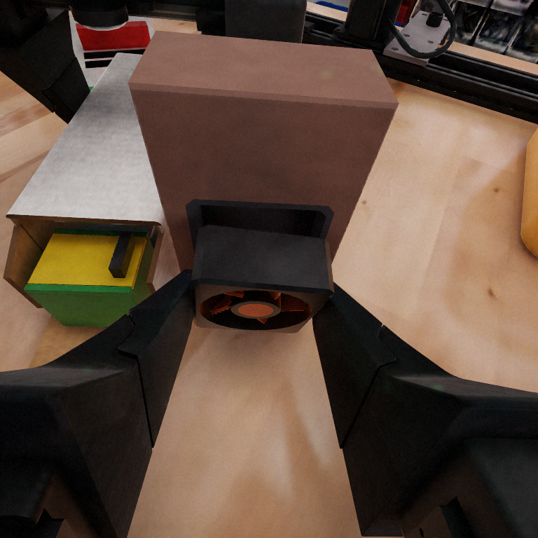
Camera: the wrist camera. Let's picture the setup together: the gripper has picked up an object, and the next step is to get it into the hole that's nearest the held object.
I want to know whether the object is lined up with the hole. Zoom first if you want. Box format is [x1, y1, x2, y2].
[110, 110, 350, 350]
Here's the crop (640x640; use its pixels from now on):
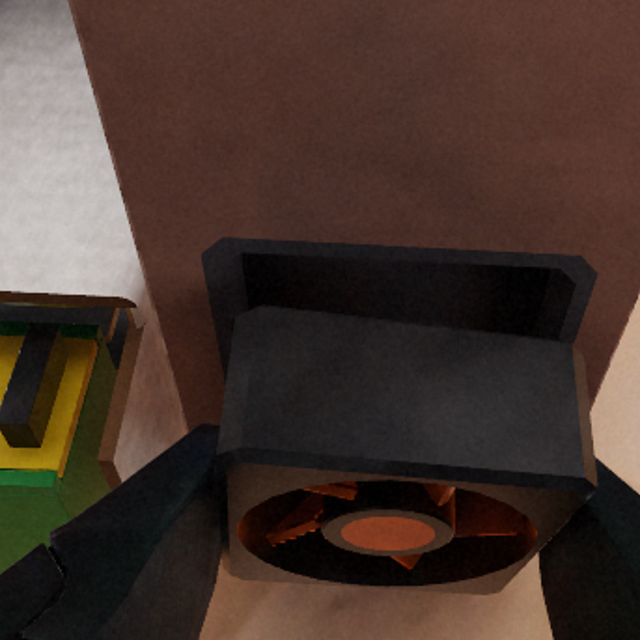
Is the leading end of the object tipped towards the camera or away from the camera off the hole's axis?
Towards
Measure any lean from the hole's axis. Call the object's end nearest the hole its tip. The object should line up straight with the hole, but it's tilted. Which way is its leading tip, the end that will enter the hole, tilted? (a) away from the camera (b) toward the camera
b
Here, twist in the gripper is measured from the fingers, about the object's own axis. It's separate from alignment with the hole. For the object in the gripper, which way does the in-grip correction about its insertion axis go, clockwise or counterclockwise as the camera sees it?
counterclockwise
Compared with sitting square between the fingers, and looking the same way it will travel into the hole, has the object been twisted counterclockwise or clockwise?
clockwise
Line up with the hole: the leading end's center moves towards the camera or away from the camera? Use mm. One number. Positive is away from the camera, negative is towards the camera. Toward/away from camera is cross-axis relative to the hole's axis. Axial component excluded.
-1
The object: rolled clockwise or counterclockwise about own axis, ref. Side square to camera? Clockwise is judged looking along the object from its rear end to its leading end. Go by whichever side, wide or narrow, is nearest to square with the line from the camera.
Clockwise
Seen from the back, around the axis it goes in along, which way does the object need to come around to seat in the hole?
Counterclockwise
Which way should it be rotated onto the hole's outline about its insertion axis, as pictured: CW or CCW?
CCW
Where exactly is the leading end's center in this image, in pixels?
(391, 405)
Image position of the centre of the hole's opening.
(394, 374)
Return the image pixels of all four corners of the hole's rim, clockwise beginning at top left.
(219, 251), (581, 269), (518, 461), (252, 453)
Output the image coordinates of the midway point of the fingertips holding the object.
(385, 464)
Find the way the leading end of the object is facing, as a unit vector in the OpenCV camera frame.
[0.00, -0.88, 0.48]
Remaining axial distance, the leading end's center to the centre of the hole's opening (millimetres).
5 mm
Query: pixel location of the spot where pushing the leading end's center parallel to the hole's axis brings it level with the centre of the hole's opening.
(391, 376)
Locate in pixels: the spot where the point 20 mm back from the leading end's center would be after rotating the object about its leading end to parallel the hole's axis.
(390, 534)
